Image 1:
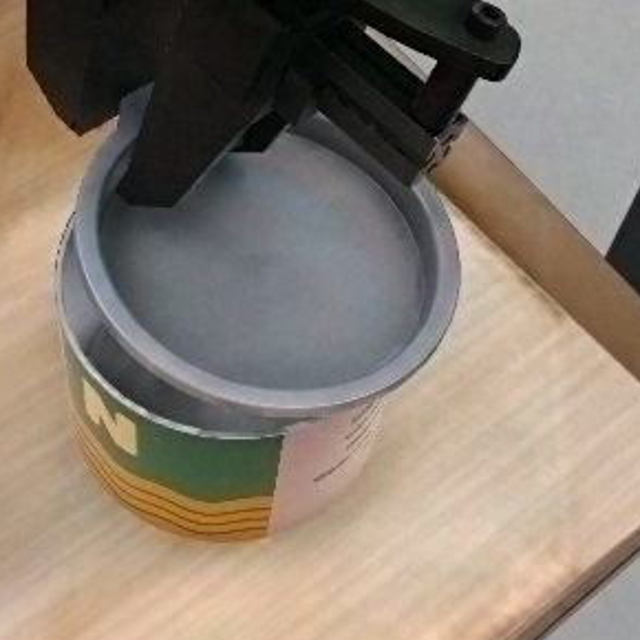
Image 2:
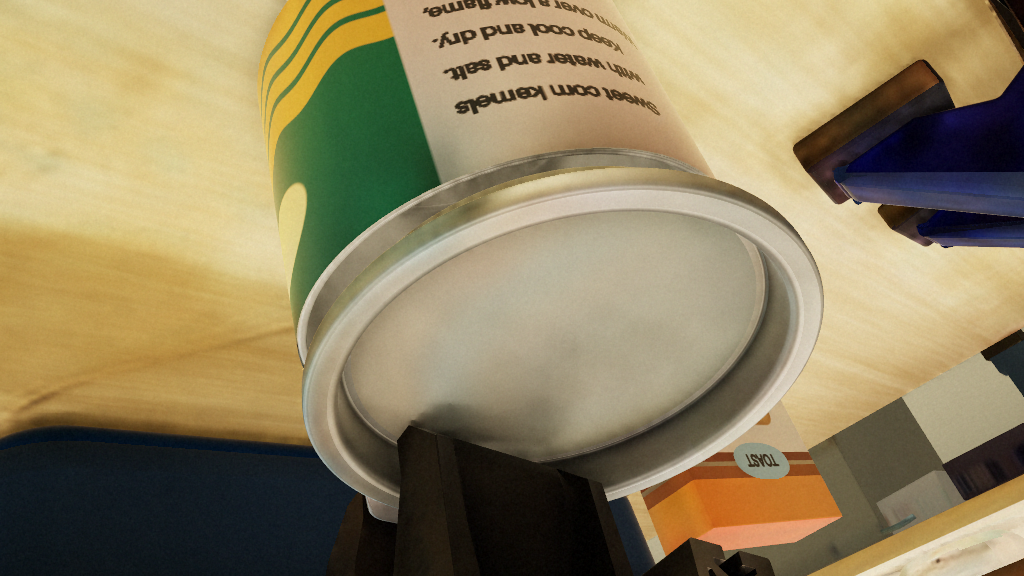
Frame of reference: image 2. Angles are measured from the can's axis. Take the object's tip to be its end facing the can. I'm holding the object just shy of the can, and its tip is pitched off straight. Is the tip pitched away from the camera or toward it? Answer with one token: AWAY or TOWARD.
AWAY
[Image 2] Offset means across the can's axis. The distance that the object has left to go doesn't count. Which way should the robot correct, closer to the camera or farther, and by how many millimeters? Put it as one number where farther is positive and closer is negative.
+4 mm
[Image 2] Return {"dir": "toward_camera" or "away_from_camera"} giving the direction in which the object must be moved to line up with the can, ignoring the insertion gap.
{"dir": "away_from_camera"}
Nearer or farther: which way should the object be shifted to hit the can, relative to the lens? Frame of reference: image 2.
Farther
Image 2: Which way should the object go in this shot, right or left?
It should go left.
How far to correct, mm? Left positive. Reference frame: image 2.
3 mm
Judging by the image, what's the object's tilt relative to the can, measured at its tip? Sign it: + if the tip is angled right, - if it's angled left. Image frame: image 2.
3°
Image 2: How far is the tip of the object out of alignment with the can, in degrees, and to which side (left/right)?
3 degrees, right
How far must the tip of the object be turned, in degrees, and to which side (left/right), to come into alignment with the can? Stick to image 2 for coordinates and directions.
3 degrees, left
